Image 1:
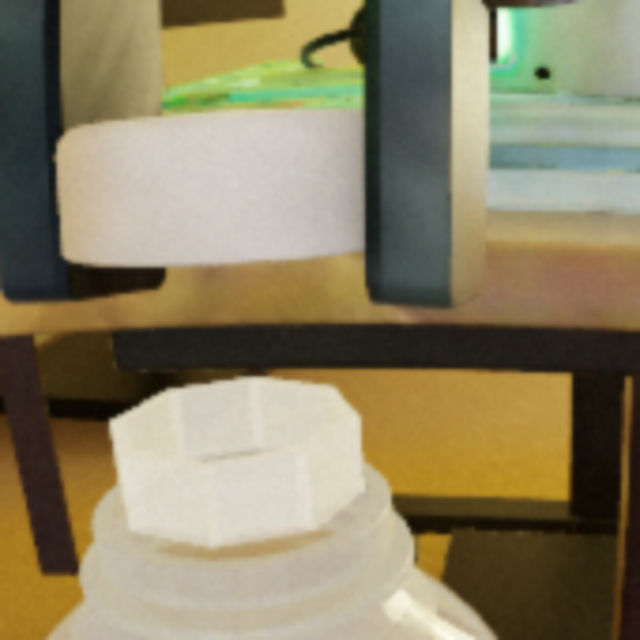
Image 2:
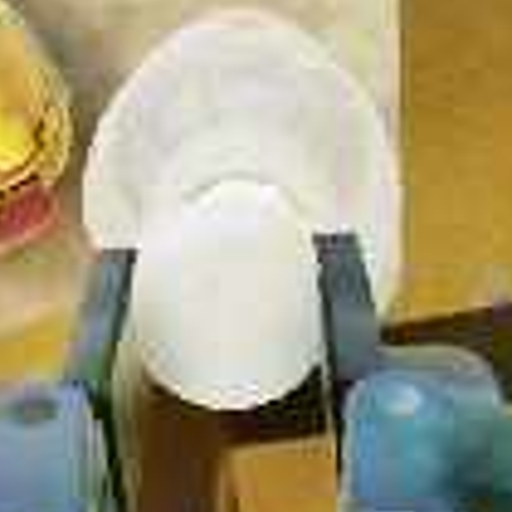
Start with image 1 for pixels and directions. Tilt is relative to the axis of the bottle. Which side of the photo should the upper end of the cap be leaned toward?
The left.
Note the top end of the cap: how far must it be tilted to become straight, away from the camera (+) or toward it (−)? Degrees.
-5°
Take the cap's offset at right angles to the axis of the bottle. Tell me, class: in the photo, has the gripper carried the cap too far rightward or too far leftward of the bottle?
It has carried it too far rightward.
